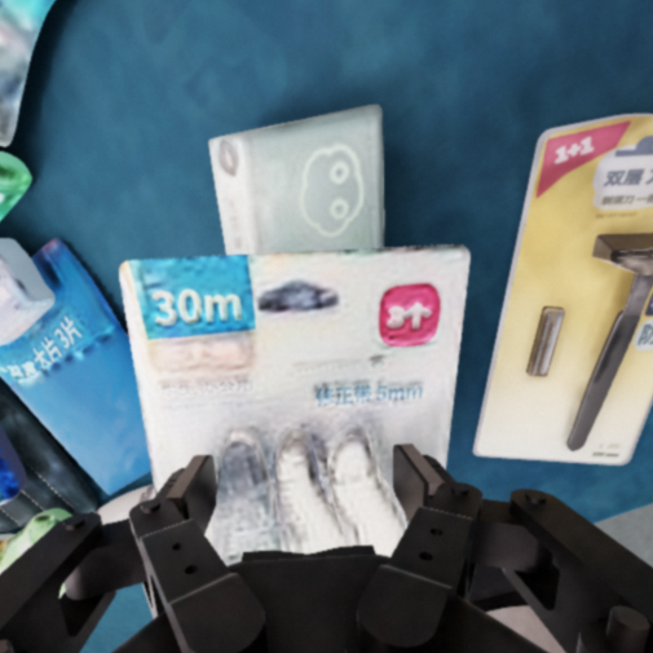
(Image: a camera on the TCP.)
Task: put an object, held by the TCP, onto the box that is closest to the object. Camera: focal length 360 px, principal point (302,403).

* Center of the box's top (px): (316,420)
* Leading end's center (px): (305,469)
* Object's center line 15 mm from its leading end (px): (306,486)
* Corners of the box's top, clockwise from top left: (200,132), (384,103), (388,599), (278,595)
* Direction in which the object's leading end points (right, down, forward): [-0.03, -0.25, 0.97]
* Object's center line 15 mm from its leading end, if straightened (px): (301,491)
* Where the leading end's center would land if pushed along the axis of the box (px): (315,420)

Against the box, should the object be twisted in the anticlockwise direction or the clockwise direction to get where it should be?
anticlockwise

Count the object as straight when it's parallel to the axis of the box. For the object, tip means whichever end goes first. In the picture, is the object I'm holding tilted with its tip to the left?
Yes

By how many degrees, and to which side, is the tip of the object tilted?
6.9° to the left

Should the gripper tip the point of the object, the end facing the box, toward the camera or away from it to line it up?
Toward the camera
